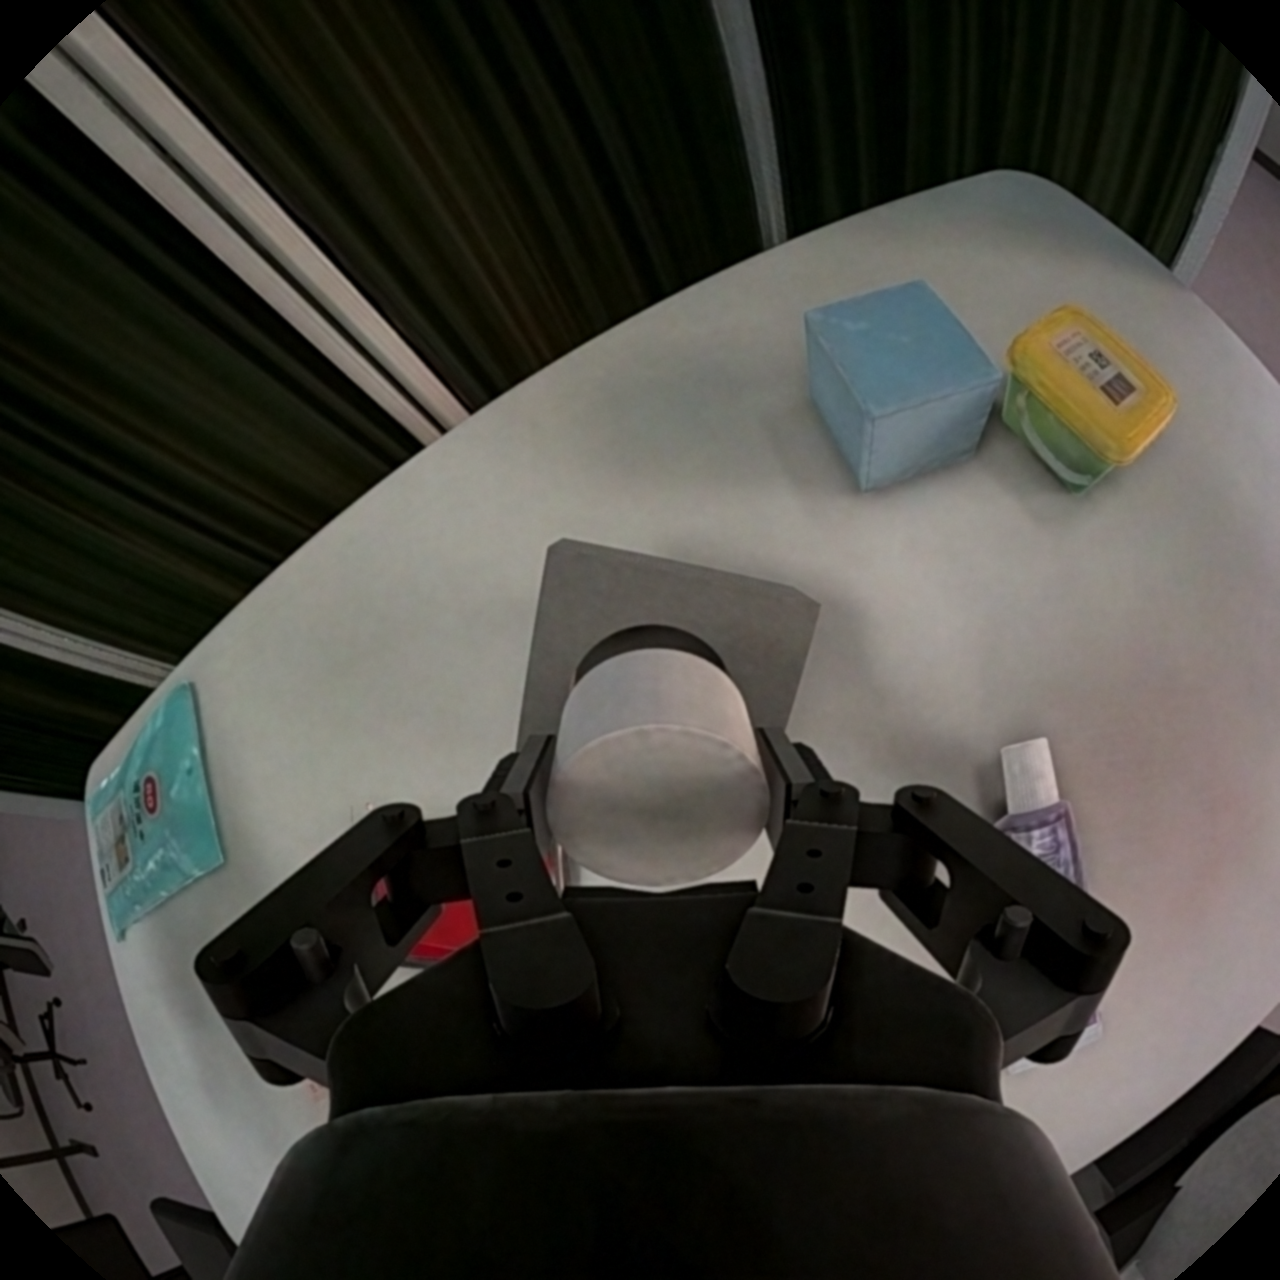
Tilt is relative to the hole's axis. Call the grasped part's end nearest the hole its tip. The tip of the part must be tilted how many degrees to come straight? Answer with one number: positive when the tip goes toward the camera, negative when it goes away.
-12°
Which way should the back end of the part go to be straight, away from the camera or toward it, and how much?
Toward the camera, 12 degrees.
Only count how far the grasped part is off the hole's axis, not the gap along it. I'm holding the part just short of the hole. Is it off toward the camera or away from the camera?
It's off toward the camera.
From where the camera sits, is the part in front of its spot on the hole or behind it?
in front
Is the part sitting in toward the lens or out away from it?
in
